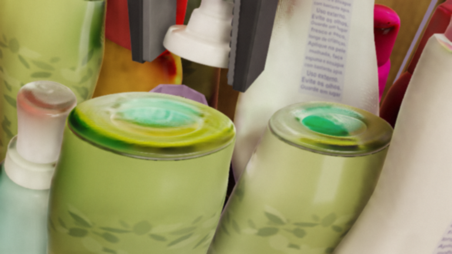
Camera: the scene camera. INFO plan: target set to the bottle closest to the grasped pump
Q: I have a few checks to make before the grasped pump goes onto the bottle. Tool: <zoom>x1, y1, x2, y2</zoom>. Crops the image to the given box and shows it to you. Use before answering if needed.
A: <zoom>90, 0, 320, 230</zoom>
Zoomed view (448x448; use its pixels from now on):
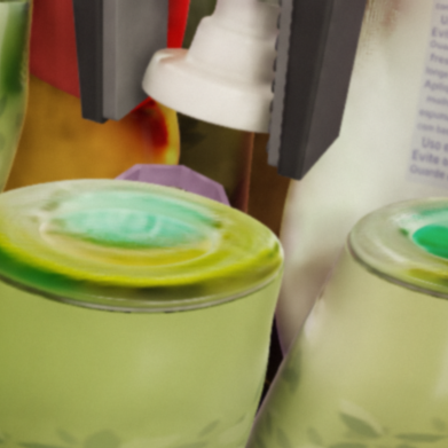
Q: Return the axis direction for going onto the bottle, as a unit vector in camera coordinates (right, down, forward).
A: [-0.21, 0.78, 0.59]
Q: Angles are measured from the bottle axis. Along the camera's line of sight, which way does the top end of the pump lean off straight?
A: Away from the camera
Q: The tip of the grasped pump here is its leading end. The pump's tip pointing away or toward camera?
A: toward
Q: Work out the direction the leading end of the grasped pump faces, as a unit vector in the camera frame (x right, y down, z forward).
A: [-0.26, 0.91, 0.33]
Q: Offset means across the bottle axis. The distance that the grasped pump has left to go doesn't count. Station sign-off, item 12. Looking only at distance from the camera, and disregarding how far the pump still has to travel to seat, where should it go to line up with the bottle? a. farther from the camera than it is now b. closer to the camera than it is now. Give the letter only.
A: b
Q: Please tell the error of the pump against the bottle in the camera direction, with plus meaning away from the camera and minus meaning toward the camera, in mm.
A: +1.0 mm
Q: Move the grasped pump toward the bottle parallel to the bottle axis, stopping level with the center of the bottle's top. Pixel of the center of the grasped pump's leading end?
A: (198,201)
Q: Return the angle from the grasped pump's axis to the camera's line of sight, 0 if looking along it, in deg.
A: 77
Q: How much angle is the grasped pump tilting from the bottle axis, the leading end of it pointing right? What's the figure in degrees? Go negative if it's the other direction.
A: -2
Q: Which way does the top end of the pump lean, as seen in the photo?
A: Right
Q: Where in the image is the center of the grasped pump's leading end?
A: (218,108)
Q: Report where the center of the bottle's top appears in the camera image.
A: (171,198)
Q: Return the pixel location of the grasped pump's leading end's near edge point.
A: (216,128)
